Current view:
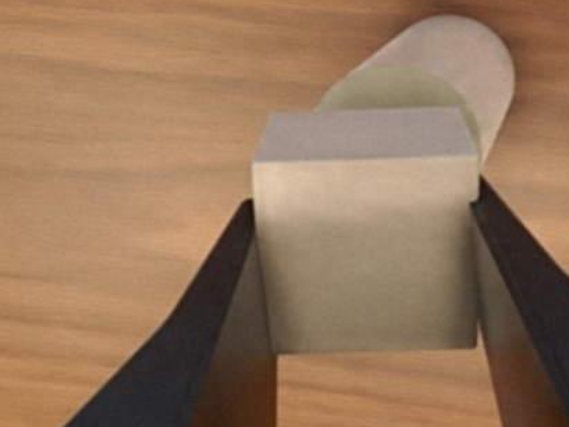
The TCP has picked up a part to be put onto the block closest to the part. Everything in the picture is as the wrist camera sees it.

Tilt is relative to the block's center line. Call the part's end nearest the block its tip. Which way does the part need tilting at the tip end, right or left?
Right
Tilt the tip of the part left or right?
Right
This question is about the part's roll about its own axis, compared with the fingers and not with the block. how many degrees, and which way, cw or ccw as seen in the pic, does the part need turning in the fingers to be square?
5.2° ccw
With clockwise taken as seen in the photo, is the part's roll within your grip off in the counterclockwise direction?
No
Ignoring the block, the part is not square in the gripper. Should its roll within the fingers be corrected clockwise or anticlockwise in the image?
Anticlockwise
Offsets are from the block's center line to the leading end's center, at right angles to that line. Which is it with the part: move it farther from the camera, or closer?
Move it closer to the camera, 3 mm.
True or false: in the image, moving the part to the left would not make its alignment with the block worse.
False
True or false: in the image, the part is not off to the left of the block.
False
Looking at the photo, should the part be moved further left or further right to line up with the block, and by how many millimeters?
Further right, 4 mm
